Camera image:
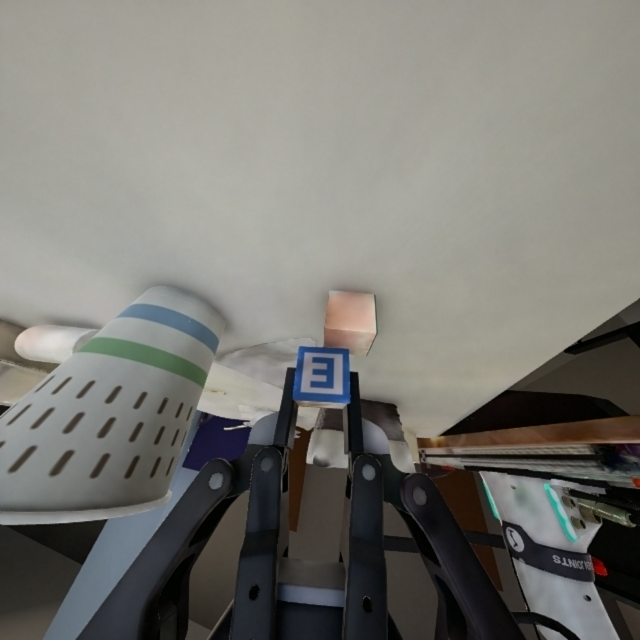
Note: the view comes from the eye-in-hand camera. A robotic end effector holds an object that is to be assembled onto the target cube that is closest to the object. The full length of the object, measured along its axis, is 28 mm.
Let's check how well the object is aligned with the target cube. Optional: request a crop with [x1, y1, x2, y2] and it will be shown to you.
[260, 280, 430, 450]
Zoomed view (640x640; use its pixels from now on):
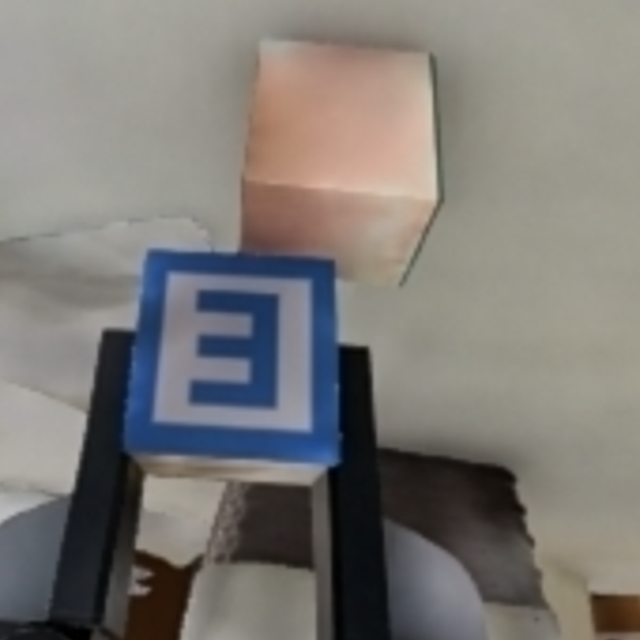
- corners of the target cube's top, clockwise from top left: (240, 179), (446, 201), (404, 289), (237, 270)
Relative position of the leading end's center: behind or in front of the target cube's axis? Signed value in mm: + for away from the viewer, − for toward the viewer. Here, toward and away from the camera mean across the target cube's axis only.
+10.2
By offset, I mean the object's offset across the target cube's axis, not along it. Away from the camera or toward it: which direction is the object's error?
Away from the camera.
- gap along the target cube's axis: 4.3 mm
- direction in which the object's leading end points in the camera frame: [0.06, -0.86, 0.50]
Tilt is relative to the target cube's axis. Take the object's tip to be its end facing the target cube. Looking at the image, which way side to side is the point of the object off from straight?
Left
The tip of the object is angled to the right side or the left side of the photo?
It is angled to the left side.
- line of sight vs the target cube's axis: 61 degrees
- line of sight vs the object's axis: 70 degrees
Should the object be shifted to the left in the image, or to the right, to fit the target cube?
It should be shifted to the right.
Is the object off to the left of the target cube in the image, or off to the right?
It's off to the left.
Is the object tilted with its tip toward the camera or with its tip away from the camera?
It's tilted 6° with its tip toward the camera.
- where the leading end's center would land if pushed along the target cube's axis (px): (242, 261)
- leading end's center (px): (239, 284)
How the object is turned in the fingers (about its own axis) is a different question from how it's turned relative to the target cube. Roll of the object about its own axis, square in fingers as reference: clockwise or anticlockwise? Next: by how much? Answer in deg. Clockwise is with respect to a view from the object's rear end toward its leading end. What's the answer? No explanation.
0 degrees
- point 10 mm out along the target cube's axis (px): (327, 299)
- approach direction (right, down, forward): [0.12, -0.81, 0.58]
